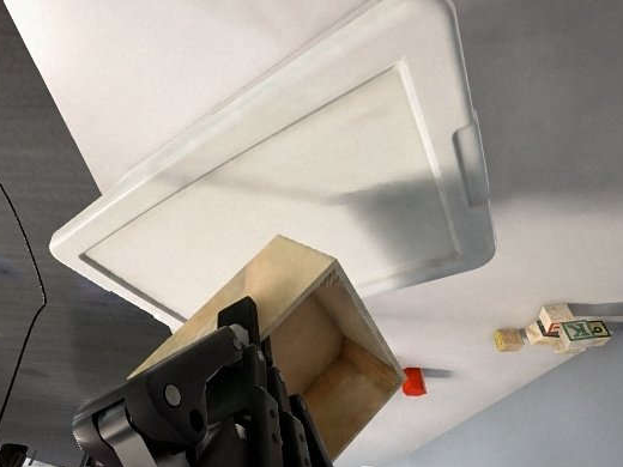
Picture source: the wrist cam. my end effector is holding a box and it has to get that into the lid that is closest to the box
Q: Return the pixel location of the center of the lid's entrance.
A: (257, 254)

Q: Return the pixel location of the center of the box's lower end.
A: (260, 355)

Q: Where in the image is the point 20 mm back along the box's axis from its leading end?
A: (273, 370)

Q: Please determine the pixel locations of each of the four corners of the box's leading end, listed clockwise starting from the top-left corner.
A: (126, 378), (278, 233), (352, 340), (246, 452)

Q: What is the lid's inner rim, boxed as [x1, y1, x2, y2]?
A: [73, 56, 463, 332]

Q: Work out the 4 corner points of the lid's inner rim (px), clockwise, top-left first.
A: (73, 252), (405, 56), (463, 257), (198, 332)

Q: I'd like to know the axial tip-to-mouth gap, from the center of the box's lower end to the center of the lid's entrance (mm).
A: 80

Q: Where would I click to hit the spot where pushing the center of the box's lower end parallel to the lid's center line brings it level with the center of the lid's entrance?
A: (269, 273)

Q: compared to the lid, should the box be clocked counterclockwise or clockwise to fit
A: counterclockwise

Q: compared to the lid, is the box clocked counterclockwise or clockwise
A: clockwise

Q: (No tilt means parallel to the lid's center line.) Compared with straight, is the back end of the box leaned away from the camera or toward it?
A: Toward the camera

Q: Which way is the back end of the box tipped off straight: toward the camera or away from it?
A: The back end is tipped toward the camera.

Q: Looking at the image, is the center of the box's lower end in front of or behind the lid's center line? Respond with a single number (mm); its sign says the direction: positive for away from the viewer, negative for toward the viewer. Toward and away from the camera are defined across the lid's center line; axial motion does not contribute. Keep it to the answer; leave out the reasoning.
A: 23

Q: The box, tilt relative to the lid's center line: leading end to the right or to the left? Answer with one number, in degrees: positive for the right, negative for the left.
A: -30

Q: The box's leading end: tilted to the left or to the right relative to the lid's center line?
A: Left
